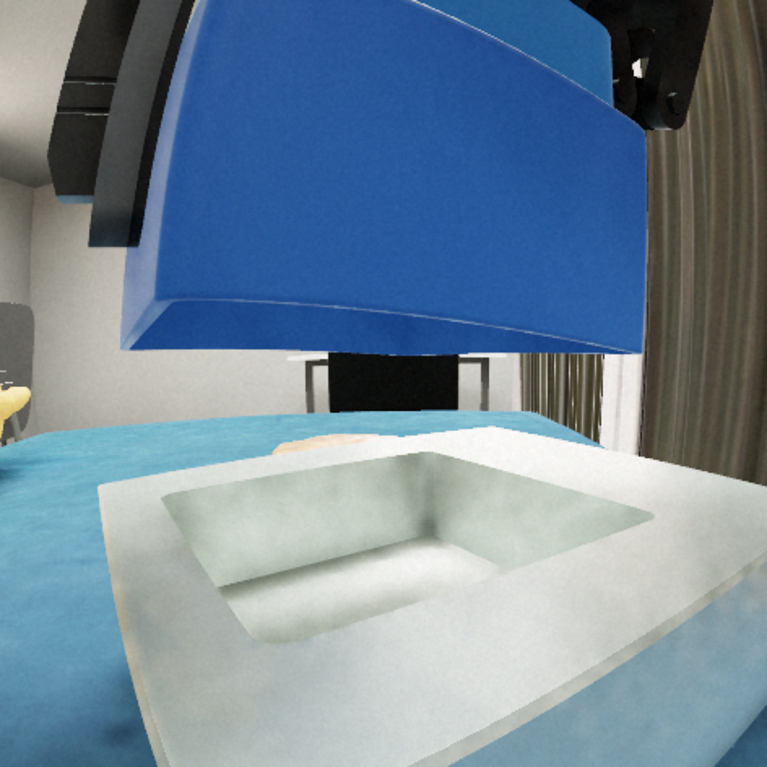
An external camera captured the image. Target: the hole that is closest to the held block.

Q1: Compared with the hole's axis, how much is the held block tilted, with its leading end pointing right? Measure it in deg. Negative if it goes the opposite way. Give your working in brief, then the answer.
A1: Leading end at (346, 339)
50 mm back along its center line: (370, 61)
If it were straight, that would be at (354, 51)
The difference has a component of 16.2 px right
At about 6.08 px/mm, that's 16.2 / 6.08 = 2.7 mm
Its upper end leans asin(2.7 / 50) = 3° that way, so its leading end points left
Answer: -3
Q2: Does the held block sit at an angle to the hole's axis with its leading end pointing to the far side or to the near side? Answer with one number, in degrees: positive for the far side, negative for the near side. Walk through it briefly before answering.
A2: If it were straight, the held block would be seen about 91° from end-on
It's seen about 95° from end-on
Its upper end leans 95 - 91 = 4° to the far side, so its leading end points to the near side
Answer: -4
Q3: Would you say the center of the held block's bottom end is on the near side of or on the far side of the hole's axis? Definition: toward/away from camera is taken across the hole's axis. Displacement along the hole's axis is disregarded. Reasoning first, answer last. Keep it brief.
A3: Leading end at (346, 339), hole at (383, 503)
Gap along the axis ≈ 27.6 mm
Pushed straight in, it lands at (351, 511)
Its miss has a component of 6.2 px to the near side
Scale that way ≈ 1.76 px/mm
Offset = 6.2 / 1.76 = 3.5 mm
Answer: near side
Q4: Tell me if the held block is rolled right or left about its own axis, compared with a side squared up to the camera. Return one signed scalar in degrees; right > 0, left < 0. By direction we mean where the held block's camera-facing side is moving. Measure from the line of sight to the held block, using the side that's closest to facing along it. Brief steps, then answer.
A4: Across its leading end, its midline runs from (130, 335) to (502, 353)
Square to the camera, that would run from (144, 343) to (547, 351)
So it's rolled about 26° right
Answer: 26
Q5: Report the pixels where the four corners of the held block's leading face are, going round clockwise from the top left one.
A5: (157, 296), (651, 356), (408, 356), (119, 351)
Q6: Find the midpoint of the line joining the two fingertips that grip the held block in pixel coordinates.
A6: (345, 255)
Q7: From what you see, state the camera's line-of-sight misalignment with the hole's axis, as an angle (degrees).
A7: 73 degrees
